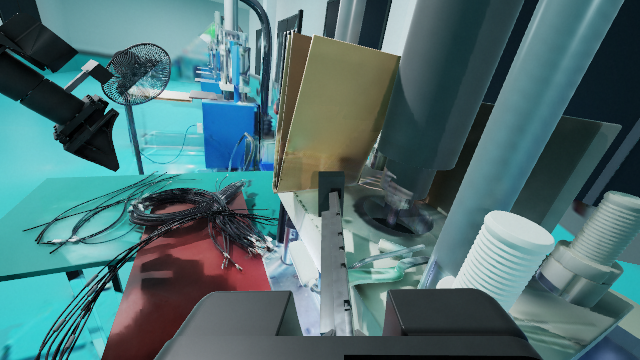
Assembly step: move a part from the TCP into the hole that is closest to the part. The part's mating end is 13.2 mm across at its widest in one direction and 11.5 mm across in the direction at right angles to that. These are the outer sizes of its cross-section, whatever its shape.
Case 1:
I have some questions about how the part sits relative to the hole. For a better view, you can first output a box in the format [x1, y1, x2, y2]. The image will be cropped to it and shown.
[310, 140, 410, 240]
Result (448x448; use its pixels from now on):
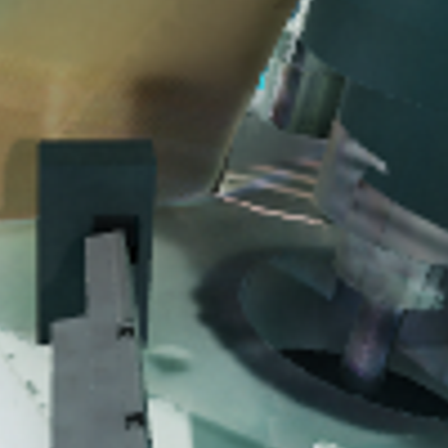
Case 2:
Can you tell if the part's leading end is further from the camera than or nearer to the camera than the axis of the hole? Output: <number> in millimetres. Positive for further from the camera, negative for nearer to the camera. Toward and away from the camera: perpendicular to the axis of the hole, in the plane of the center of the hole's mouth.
-2.9
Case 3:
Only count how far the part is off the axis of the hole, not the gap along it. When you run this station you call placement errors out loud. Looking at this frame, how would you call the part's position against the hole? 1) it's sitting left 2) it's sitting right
1
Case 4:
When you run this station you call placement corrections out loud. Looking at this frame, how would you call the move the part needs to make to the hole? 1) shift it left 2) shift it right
2
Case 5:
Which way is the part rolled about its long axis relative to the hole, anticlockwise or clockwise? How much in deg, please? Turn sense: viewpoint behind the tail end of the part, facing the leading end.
Unclear from this view: somewhere between 4° clockwise and 24° anticlockwise. A closer look or another angle would help.
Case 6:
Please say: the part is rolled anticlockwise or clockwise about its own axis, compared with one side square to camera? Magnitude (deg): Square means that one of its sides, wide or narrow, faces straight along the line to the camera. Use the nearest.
Hard to tell from this view: somewhere between 0° and 28° anticlockwise. I'd look again from closer, or from another side.
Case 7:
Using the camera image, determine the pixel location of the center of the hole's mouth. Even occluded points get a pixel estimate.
(115, 239)
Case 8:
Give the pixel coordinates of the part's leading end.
(108, 252)
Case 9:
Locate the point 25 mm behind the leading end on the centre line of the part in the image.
(111, 296)
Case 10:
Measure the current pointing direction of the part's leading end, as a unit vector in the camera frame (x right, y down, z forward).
[0.01, -0.42, 0.91]
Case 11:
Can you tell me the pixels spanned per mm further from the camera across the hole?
2.9
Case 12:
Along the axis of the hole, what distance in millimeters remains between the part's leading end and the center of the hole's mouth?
Unclear at this size: about 0 to 33 mm. A closer look would help.
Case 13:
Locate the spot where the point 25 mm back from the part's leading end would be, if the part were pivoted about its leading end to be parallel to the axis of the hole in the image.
(113, 295)
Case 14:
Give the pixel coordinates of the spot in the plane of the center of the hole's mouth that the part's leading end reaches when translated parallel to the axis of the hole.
(106, 232)
